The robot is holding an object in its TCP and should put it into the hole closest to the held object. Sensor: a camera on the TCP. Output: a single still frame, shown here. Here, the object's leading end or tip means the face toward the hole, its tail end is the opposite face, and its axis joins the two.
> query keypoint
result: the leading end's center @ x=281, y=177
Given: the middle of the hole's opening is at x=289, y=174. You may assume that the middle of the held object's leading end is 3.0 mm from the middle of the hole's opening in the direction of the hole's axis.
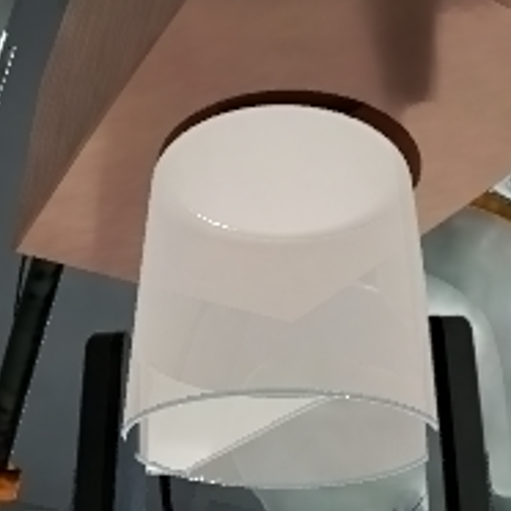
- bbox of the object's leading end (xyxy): [158, 98, 405, 239]
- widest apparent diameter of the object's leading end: 248 px
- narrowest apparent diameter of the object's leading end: 141 px
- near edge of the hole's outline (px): x=289, y=89
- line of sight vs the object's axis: 55.8°
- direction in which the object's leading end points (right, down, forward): [0.02, -0.90, 0.43]
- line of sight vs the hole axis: 55.8°
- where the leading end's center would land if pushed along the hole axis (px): x=281, y=163
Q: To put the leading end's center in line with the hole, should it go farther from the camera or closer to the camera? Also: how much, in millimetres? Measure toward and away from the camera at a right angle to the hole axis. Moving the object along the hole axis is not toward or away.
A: farther, 3 mm
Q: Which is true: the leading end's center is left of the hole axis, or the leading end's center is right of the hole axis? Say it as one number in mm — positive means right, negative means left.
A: -1
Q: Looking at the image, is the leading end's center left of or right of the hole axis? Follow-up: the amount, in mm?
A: left, 1 mm
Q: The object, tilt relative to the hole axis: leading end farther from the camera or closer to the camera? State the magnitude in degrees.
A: farther, 0.3°
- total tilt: 0.3°
